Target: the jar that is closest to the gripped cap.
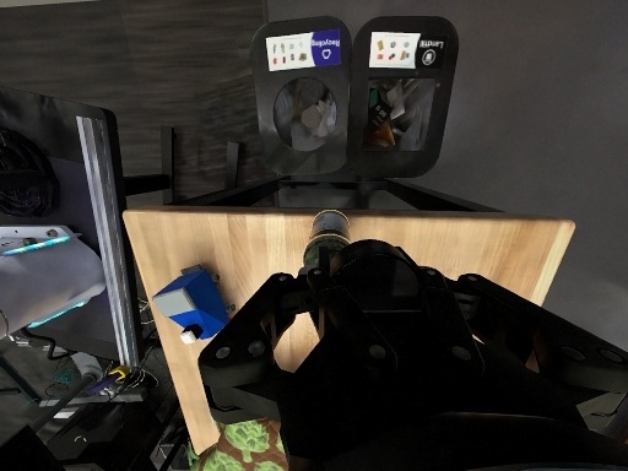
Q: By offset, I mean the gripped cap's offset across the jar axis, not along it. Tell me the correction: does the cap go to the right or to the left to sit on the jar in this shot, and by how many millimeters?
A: To the left, 26.1 millimeters
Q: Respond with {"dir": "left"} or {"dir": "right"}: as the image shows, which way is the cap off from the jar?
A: {"dir": "right"}
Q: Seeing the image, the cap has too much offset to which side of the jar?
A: The right
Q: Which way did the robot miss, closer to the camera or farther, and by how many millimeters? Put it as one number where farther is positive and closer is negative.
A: -11.6 mm
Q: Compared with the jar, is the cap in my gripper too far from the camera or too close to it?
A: It's too close to the camera.
